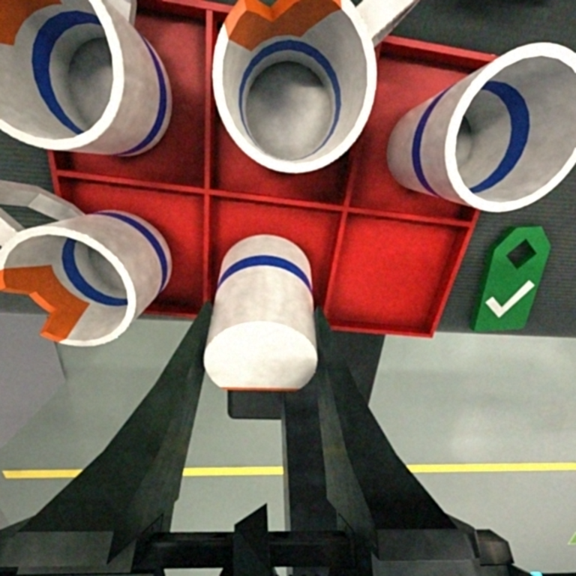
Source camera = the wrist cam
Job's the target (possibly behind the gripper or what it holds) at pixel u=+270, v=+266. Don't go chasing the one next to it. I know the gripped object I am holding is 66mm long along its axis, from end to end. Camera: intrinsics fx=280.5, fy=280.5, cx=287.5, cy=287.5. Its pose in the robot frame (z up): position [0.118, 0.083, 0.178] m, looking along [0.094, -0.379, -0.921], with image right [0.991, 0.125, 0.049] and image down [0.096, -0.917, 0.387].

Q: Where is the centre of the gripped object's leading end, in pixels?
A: x=266, y=276
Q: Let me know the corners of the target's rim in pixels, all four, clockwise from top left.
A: x=209, y=194, x=343, y=210, x=320, y=325, x=206, y=315
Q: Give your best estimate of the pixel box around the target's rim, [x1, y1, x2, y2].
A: [206, 194, 343, 325]
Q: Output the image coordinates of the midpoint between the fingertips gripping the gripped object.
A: x=264, y=308
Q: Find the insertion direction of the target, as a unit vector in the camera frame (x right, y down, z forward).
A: [-0.05, -0.39, 0.92]
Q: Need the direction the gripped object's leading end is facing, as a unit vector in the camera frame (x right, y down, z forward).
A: [-0.03, -0.56, 0.83]
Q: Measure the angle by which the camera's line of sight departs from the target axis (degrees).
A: 18°
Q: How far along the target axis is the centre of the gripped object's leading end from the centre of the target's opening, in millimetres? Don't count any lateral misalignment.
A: 9.1 mm
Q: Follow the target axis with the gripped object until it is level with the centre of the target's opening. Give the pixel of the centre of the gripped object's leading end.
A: x=266, y=271
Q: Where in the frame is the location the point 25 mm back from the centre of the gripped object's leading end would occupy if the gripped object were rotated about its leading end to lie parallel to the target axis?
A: x=265, y=293
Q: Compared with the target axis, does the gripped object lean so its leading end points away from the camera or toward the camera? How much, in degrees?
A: Toward, 11°
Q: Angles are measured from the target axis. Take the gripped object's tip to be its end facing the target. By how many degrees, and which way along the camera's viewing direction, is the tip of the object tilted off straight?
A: 11° toward the camera
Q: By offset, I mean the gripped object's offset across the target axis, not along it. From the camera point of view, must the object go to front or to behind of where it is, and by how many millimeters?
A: To front, 3.0 mm
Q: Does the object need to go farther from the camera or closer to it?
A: Closer to the camera, by 3.0 mm.
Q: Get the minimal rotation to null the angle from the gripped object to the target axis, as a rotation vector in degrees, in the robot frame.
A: [-11, -1, 0]
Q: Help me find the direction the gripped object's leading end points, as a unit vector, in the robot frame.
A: [-0.01, 0.20, -0.98]
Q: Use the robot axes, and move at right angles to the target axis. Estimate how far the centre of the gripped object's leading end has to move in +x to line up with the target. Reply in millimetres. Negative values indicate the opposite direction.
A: 2.3
